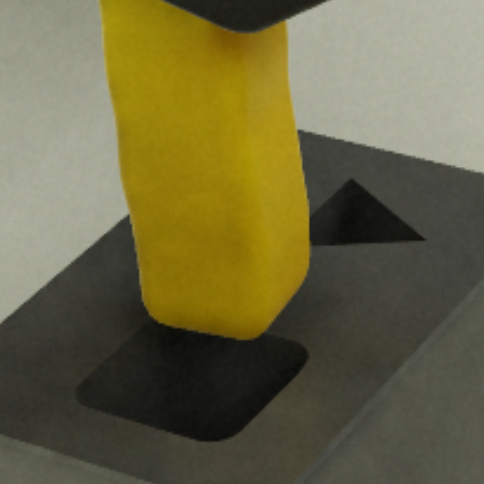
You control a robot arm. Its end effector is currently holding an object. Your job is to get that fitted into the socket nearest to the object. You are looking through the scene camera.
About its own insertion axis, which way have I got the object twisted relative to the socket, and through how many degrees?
Counterclockwise, through 7 degrees.
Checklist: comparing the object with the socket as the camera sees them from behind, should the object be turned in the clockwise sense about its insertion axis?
Yes
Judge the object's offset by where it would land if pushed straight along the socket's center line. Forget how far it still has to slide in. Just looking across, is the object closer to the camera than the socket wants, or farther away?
farther away
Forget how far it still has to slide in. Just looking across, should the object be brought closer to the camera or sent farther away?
closer
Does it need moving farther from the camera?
No.
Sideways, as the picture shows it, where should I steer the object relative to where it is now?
Further left
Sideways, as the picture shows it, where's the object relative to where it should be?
Too far right
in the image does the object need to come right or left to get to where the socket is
left
